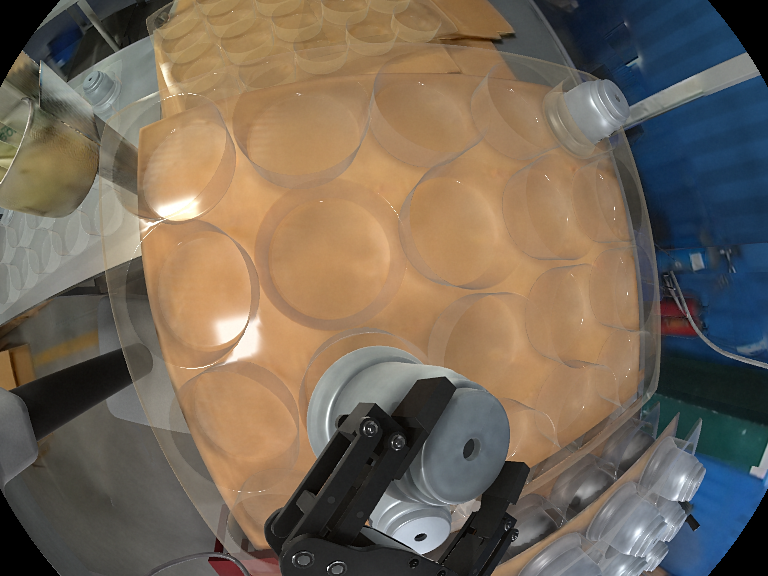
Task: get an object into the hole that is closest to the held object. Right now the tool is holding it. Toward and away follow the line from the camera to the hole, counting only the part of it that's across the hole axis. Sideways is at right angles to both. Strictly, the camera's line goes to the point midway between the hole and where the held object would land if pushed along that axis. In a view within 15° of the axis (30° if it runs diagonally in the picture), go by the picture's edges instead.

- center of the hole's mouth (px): [372, 403]
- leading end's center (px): [379, 418]
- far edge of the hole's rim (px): [397, 456]
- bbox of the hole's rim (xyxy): [298, 334, 440, 463]
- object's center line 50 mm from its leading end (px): [425, 435]
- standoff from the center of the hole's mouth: 22.3 mm
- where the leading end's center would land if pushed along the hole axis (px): [372, 404]
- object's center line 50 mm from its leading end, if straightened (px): [400, 461]
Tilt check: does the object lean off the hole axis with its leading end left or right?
left
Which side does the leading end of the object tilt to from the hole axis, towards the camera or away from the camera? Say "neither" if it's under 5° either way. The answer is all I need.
away
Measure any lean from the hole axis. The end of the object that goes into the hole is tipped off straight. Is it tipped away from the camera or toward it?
away
